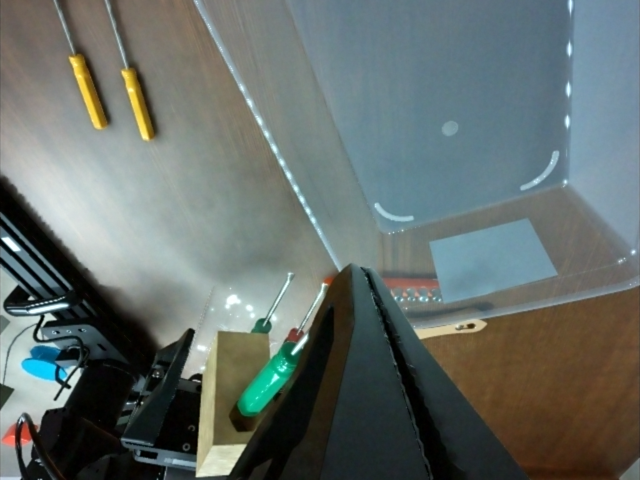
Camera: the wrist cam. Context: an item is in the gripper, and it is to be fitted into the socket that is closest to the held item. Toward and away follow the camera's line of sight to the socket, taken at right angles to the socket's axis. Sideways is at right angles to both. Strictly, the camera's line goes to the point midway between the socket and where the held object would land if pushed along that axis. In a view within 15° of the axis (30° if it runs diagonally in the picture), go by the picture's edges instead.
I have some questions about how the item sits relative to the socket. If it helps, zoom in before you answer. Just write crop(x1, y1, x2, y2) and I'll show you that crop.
crop(200, 350, 310, 460)
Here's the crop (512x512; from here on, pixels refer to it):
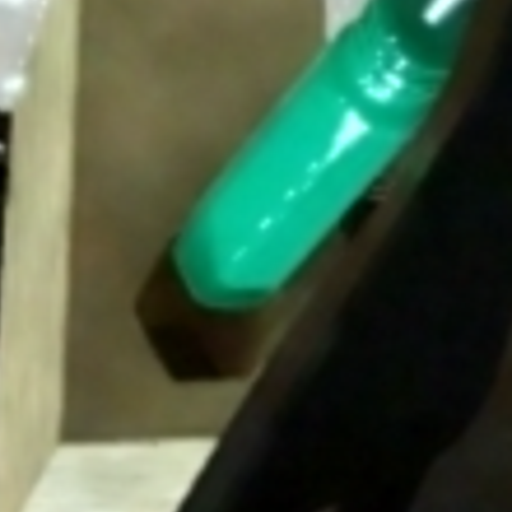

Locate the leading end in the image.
(221, 263)

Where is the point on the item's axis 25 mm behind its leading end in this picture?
(314, 153)

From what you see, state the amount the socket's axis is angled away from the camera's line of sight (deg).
24°

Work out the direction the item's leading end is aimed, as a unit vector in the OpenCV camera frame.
[-0.46, 0.67, 0.58]

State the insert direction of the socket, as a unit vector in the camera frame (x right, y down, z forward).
[-0.36, 0.68, 0.64]

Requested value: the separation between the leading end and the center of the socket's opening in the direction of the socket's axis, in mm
3.1 mm

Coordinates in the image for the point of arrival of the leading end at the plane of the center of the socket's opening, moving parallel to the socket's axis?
(214, 275)

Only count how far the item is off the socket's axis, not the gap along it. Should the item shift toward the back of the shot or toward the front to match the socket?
Toward the front

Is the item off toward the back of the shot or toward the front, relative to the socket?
Toward the back

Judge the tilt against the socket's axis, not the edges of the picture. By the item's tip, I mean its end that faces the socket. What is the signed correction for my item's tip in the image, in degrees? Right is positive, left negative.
5°

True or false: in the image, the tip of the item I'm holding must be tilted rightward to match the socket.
True

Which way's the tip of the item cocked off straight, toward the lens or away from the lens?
Toward

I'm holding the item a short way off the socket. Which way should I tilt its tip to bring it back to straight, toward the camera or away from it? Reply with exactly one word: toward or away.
away
